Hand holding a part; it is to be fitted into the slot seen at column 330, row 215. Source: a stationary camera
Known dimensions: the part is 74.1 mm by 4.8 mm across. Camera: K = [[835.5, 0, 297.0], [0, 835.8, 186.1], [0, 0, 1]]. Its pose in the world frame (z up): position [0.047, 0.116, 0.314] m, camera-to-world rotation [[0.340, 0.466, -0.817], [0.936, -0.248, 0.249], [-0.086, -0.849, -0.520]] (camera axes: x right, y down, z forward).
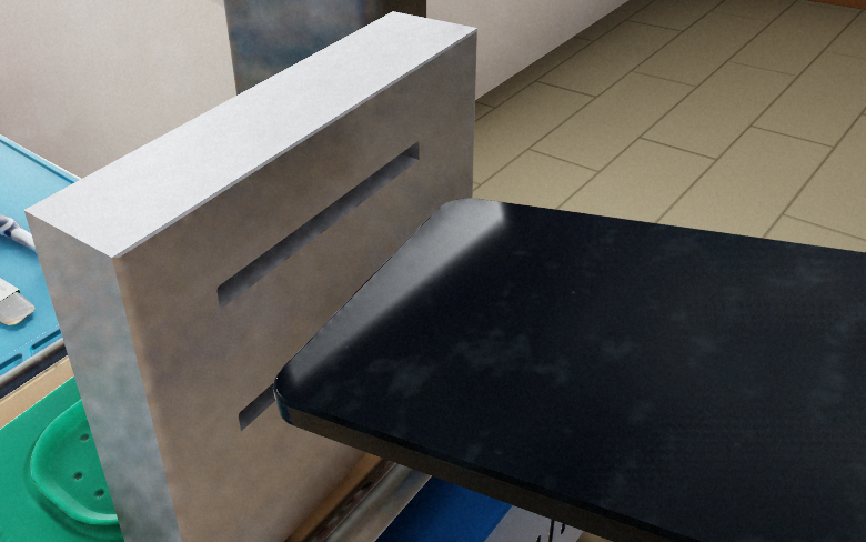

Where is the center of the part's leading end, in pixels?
(369,287)

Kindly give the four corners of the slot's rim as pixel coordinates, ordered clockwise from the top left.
(216,287), (418,140), (418,160), (220,309)

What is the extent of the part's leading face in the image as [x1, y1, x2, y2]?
[265, 198, 447, 404]

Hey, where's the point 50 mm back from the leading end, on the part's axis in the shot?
(625,345)

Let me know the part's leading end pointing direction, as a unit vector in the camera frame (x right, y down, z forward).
[-0.80, -0.12, 0.59]

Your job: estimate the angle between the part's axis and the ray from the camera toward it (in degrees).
60°

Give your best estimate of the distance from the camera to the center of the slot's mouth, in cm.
19.9 cm

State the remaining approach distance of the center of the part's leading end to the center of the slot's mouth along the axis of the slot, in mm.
26.6 mm

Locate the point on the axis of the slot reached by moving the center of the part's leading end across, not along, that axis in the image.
(425,253)

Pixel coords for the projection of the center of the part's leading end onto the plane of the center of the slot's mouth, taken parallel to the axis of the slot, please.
(272,244)

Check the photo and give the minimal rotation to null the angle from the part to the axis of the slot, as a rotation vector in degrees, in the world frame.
[-4, 7, -6]

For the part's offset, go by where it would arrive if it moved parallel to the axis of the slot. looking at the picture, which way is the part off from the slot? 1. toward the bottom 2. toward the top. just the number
1

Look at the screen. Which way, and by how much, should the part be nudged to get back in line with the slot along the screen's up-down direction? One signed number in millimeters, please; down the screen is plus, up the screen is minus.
-11.2 mm

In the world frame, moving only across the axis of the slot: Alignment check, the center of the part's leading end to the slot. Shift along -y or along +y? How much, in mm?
+y, 17.6 mm

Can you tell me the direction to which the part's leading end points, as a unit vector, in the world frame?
[-0.81, -0.57, -0.14]

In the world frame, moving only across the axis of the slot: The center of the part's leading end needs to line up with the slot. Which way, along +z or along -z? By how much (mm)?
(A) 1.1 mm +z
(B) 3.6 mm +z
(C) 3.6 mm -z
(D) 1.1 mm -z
C

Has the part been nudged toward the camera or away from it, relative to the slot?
Toward it

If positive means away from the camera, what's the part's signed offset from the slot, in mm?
-17.2 mm

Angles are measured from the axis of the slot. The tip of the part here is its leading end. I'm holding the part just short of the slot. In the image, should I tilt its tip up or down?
Up
